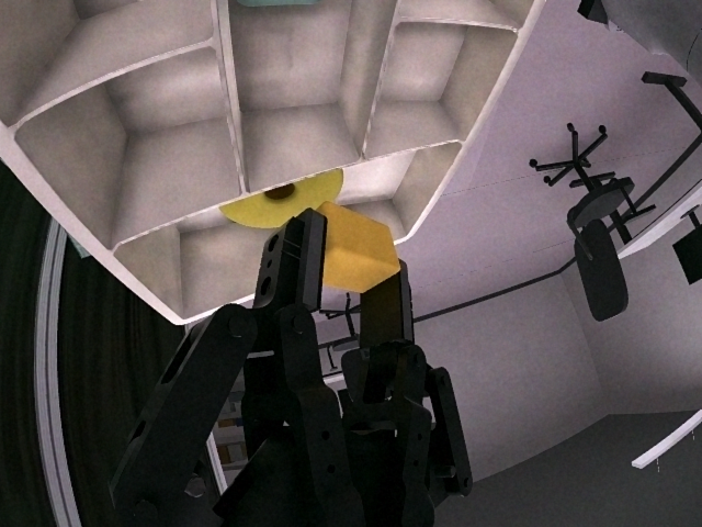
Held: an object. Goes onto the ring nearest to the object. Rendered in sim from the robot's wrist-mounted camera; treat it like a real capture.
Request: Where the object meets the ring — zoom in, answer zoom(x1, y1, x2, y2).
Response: zoom(100, 0, 460, 360)
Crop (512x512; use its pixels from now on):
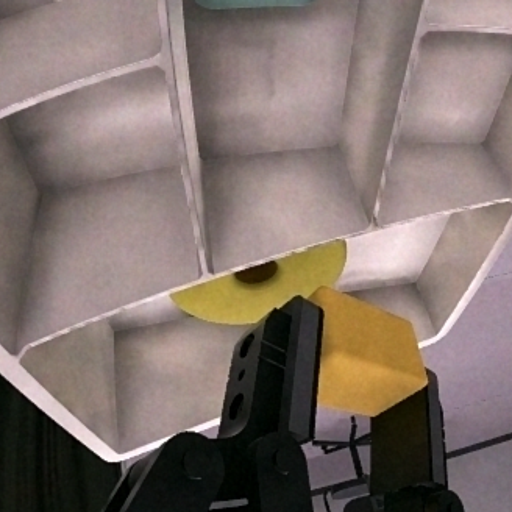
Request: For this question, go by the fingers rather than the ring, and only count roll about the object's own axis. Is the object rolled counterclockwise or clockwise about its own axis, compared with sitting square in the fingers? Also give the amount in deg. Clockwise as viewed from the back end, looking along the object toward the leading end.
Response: counterclockwise, 1.8 deg
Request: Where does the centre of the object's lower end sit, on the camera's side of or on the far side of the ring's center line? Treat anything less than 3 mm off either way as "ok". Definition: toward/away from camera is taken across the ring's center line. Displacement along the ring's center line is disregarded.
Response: camera's side
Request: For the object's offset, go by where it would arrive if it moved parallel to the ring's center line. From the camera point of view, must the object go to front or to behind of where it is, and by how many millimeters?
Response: To behind, 11.1 mm
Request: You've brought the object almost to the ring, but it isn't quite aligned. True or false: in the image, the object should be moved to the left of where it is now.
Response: True
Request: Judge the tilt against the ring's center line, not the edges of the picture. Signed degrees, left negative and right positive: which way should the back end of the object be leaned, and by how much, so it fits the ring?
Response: +4.5°
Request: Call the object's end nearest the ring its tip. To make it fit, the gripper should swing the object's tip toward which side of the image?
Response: Left
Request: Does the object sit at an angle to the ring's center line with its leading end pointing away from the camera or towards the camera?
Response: away
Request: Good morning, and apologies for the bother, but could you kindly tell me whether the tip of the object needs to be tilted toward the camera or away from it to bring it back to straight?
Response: Toward
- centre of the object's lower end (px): (343, 323)
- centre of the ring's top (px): (257, 275)
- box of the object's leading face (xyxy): [270, 280, 413, 357]
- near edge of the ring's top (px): (236, 213)
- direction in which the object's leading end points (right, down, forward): [-0.17, -0.87, 0.47]
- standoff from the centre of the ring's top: 32.9 mm
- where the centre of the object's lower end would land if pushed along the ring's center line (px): (319, 240)
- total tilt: 6.8 deg
